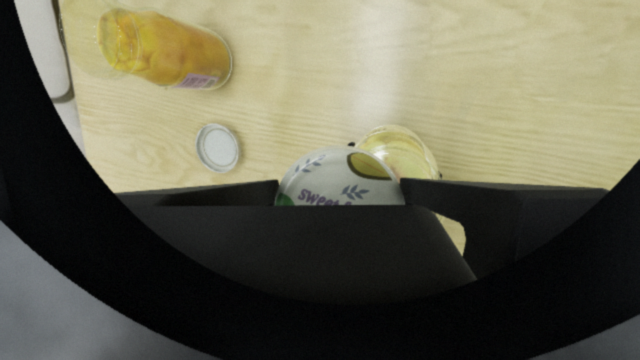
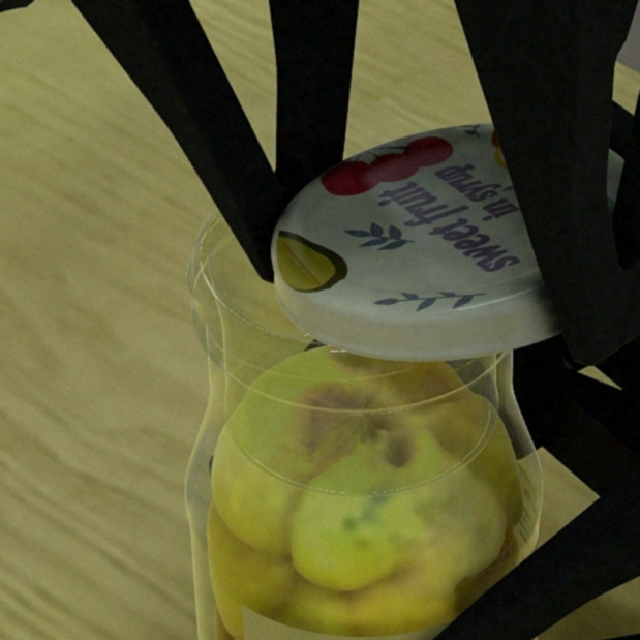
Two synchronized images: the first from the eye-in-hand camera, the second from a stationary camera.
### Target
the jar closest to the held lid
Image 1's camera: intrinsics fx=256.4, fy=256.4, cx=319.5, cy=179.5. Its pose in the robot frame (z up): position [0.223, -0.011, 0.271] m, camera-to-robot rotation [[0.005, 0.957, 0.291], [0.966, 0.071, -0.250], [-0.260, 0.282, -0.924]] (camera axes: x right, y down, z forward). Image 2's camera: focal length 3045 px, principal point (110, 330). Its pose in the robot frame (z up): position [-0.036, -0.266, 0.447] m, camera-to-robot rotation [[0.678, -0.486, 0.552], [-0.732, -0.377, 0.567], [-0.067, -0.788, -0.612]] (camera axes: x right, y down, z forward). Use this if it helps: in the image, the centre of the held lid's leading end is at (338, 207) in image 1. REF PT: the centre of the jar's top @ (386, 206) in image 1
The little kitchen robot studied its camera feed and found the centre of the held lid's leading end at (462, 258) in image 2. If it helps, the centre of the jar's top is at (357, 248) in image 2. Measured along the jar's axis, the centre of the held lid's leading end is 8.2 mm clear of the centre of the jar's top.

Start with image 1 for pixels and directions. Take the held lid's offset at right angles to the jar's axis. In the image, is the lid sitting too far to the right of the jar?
No
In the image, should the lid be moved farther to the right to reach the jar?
Yes
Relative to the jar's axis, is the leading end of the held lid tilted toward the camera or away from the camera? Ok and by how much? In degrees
away, 3 deg
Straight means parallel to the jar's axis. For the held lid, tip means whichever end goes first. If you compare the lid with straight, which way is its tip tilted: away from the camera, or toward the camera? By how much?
Away from the camera, 3 degrees
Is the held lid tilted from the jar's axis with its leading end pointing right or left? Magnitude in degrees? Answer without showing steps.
left, 10 deg
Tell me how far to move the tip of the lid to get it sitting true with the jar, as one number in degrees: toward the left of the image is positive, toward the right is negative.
-10°
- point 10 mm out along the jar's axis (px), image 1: (385, 214)
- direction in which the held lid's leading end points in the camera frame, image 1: [0.09, -0.28, 0.96]
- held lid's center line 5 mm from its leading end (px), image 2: (457, 231)
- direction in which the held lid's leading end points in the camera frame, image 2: [0.20, 0.84, 0.51]
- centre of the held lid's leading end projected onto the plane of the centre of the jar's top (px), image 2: (462, 300)
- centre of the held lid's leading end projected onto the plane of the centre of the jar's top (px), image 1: (341, 200)
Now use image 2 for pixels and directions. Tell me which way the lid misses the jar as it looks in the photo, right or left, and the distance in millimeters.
Right, 16.7 millimeters
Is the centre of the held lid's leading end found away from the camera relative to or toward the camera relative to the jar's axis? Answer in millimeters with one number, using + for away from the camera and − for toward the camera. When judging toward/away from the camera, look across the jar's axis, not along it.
-14.2
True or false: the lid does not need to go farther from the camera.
False
